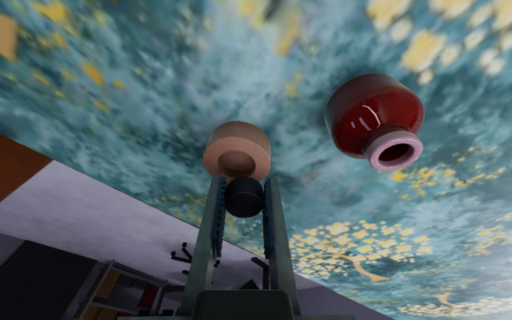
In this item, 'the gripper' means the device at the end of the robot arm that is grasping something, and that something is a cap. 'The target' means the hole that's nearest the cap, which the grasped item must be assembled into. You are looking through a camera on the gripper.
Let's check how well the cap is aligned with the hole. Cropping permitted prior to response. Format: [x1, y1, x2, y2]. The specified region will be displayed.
[180, 120, 300, 240]
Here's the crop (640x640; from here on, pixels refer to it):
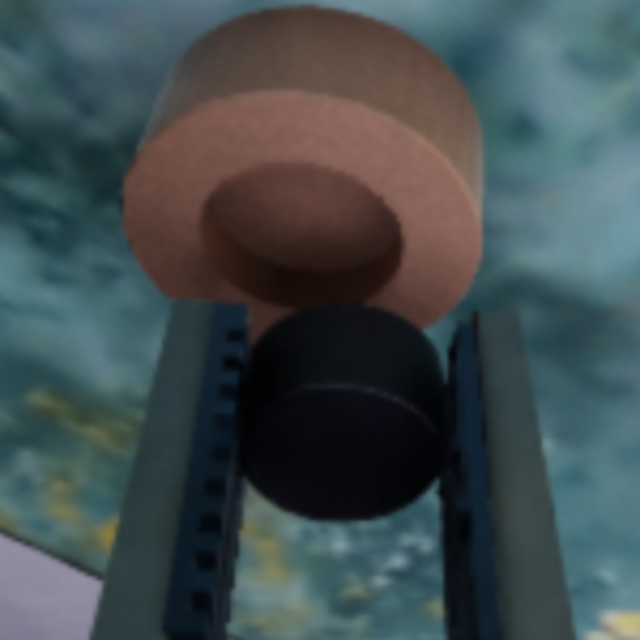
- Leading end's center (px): (344, 377)
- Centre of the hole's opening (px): (301, 241)
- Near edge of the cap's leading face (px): (357, 301)
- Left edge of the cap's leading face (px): (244, 367)
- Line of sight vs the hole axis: 45°
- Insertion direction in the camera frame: [0.06, -0.67, 0.74]
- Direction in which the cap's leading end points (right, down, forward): [-0.03, -0.57, 0.82]
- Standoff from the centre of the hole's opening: 19 mm
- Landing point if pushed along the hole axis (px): (358, 273)
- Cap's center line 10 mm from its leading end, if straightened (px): (335, 441)
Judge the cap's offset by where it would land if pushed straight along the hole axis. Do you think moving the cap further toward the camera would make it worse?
No
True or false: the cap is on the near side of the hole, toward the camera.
False
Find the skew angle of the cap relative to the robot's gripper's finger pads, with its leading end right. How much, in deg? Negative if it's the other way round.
0
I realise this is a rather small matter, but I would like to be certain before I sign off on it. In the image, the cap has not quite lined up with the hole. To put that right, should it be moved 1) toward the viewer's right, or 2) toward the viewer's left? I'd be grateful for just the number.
2
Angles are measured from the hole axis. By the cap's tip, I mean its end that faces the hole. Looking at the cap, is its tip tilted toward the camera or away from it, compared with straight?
away
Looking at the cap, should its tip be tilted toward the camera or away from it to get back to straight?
toward
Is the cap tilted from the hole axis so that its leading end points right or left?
Left
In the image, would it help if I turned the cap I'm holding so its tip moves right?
Yes
